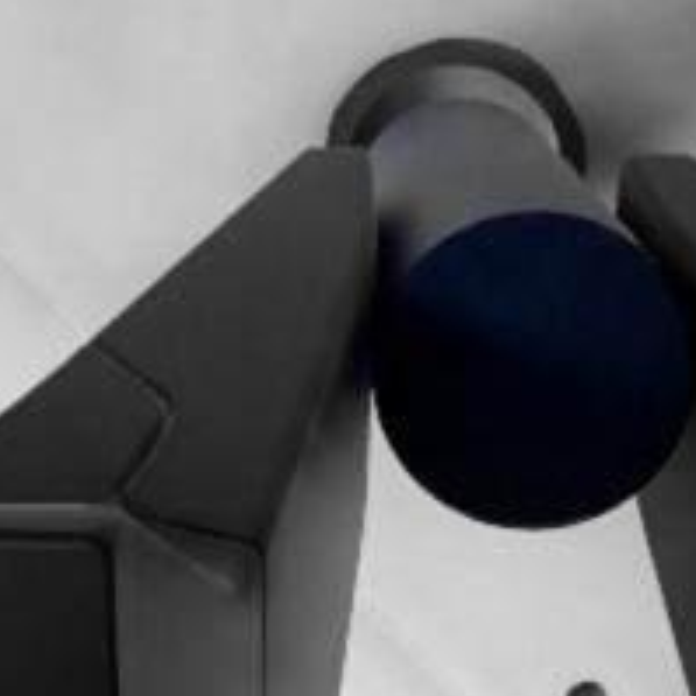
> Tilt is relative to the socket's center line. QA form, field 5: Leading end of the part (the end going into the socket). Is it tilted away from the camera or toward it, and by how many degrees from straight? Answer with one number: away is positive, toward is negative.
9.9°

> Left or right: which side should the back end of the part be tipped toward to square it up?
Left
